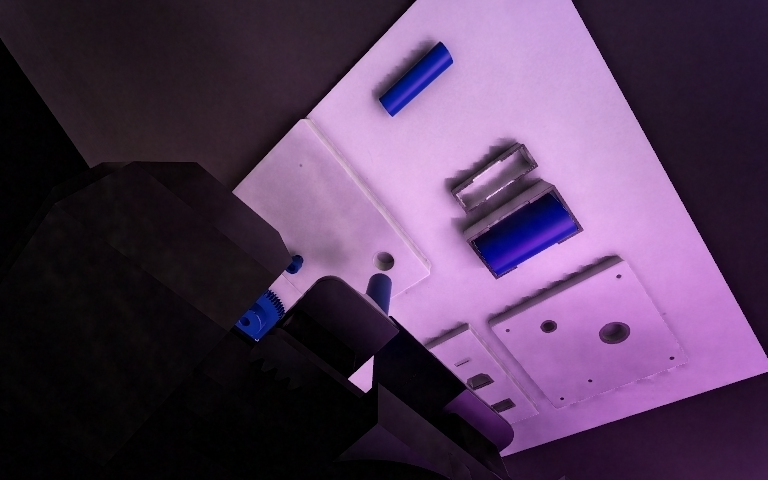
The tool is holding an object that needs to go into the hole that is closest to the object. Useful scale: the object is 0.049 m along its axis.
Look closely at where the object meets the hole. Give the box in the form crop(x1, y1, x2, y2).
crop(340, 230, 440, 330)
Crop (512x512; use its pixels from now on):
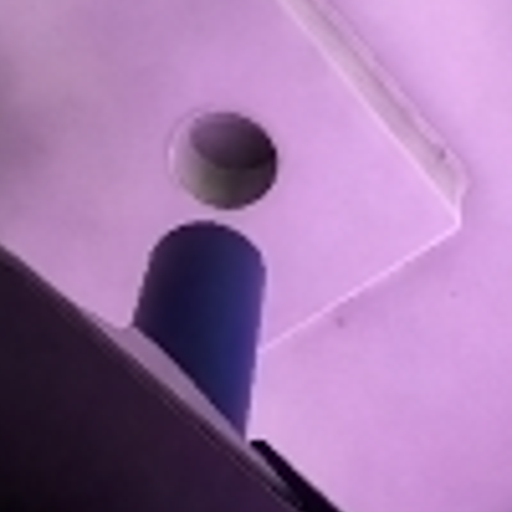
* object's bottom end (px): (207, 272)
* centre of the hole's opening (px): (223, 161)
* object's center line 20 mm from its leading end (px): (189, 358)
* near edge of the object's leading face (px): (224, 222)
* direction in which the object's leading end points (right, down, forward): [0.09, -0.37, 0.92]
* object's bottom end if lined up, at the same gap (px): (180, 286)
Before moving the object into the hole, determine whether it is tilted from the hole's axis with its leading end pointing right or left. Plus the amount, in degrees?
left, 3.1°
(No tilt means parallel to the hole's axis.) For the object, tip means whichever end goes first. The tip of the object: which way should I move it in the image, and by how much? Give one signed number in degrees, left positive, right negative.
-3.1°
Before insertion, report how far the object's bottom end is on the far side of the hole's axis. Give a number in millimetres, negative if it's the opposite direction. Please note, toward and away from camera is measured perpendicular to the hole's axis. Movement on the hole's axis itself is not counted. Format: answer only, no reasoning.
-3.3
